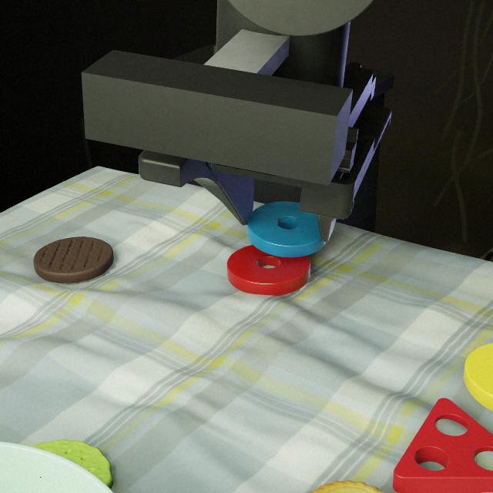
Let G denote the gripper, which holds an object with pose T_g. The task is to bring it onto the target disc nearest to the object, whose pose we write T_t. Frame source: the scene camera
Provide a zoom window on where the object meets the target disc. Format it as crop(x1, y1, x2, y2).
crop(180, 190, 360, 370)
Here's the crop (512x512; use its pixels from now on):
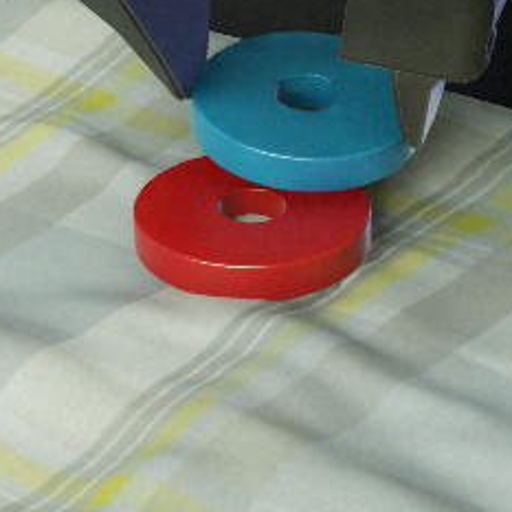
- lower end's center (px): [304, 126]
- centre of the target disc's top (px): [251, 204]
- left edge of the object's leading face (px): [190, 121]
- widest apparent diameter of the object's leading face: 228 px
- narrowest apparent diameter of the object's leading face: 129 px
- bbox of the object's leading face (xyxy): [191, 64, 418, 193]
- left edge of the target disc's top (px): [131, 205]
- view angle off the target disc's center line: 60.6°
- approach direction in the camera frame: [0.02, 0.88, 0.47]
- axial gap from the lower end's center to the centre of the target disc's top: 4.0 mm
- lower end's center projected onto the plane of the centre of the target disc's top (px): [304, 144]
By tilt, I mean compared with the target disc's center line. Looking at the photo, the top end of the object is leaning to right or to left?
right
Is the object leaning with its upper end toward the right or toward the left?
Its upper end is leaning toward the right.
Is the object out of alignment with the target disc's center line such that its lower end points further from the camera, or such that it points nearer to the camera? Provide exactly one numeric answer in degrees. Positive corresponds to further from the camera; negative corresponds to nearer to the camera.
7.1
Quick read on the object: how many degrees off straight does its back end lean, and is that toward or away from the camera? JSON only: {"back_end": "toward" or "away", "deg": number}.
{"back_end": "toward", "deg": 7.1}
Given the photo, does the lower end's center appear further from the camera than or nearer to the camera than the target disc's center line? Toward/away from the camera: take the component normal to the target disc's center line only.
further
